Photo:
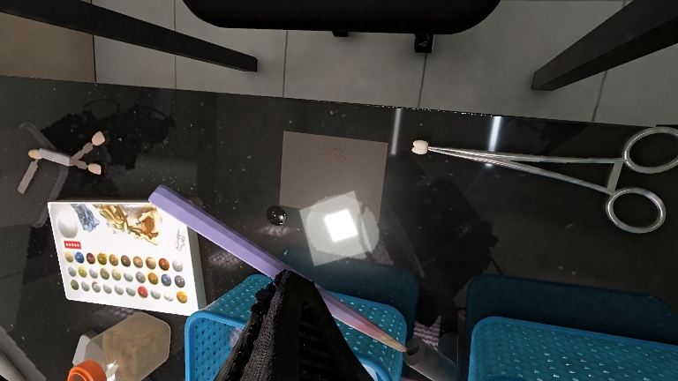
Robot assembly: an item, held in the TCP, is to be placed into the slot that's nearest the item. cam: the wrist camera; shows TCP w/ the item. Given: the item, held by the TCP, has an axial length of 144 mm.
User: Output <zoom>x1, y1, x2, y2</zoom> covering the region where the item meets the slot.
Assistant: <zoom>340, 281, 440, 381</zoom>
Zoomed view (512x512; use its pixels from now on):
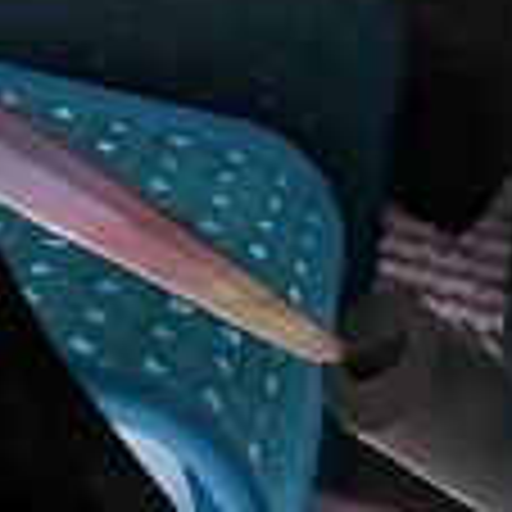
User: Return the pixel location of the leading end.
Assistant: x=335, y=357
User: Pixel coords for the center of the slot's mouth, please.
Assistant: x=377, y=359
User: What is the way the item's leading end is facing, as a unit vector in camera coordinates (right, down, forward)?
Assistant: [0.70, 0.58, 0.42]
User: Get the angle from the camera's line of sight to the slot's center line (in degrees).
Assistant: 42
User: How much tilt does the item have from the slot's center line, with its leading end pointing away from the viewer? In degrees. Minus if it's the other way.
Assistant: 0
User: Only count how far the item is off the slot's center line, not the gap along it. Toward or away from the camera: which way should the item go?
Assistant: Toward the camera
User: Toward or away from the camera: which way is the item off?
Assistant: Away from the camera
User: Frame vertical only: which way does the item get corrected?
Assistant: Toward the top
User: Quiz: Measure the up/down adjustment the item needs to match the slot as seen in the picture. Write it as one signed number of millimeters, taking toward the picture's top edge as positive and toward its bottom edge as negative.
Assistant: +2.1 mm
